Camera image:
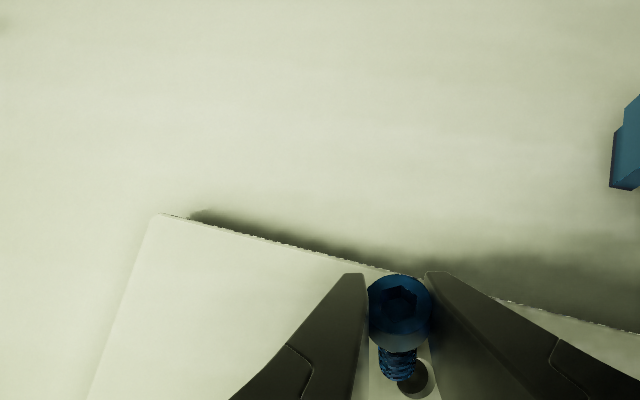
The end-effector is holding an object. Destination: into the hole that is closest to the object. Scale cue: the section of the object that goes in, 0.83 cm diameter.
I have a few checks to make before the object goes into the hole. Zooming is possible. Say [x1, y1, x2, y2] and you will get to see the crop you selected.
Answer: [300, 260, 440, 400]
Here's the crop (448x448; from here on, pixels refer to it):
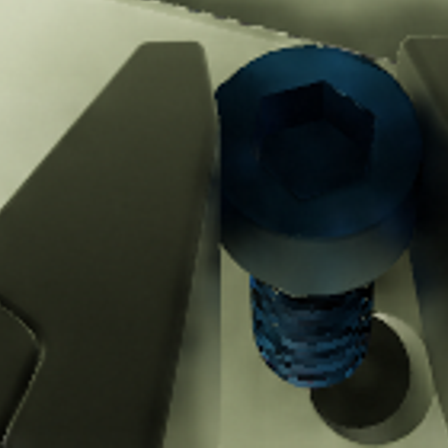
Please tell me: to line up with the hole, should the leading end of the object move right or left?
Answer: right
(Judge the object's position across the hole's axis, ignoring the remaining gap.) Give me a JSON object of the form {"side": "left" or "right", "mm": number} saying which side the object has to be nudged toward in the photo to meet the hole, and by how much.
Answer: {"side": "right", "mm": 4}
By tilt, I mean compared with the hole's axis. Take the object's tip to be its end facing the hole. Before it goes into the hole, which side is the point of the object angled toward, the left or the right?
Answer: It's angled toward the right.
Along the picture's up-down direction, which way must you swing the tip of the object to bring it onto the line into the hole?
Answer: Upward
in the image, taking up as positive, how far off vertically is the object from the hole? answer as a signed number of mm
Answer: +3 mm
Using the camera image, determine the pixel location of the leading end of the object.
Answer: (311, 330)
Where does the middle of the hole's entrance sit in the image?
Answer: (371, 377)
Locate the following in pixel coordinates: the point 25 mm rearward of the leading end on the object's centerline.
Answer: (312, 162)
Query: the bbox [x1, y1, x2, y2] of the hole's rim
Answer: [308, 313, 434, 443]
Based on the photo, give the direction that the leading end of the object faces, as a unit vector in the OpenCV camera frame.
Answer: [0.11, 0.63, 0.77]
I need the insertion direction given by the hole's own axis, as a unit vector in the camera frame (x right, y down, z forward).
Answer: [0.07, 0.27, 0.96]
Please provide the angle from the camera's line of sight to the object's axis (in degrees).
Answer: 23°
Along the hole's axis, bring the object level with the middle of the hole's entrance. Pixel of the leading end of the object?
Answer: (307, 329)
